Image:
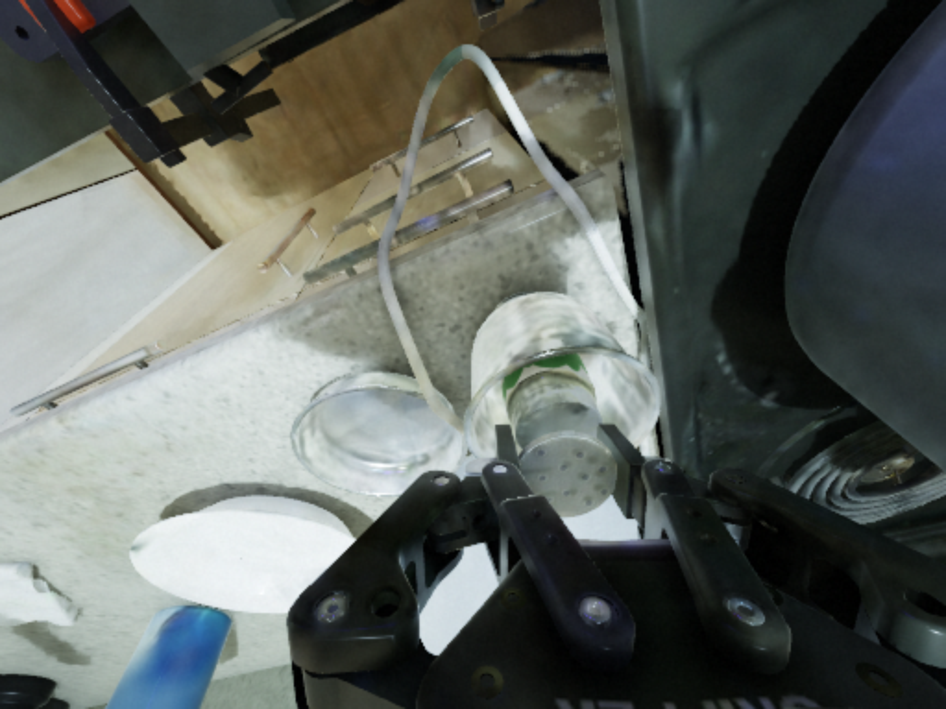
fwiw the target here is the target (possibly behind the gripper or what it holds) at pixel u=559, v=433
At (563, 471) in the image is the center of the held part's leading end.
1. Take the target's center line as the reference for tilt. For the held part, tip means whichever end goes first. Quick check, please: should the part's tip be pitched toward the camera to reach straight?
Yes

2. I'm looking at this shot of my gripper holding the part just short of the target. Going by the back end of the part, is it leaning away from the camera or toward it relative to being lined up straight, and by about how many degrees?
Toward the camera, 16°

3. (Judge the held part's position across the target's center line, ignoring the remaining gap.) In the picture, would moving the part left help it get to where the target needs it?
No

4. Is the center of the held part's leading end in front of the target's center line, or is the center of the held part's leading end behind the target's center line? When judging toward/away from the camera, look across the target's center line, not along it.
in front

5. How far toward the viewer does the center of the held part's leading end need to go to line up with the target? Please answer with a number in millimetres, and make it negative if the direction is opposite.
-13.2

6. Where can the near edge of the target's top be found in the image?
(551, 404)

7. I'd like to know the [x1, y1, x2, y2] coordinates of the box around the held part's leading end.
[512, 429, 614, 509]

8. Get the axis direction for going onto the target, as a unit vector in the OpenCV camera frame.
[-0.06, -0.62, 0.78]

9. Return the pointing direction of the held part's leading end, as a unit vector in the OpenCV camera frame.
[0.03, -0.39, 0.92]

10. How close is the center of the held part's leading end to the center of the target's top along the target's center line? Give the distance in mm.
28.4 mm

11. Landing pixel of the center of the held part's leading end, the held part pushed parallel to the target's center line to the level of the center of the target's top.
(547, 416)

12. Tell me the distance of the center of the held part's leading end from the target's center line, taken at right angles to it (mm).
13.6 mm
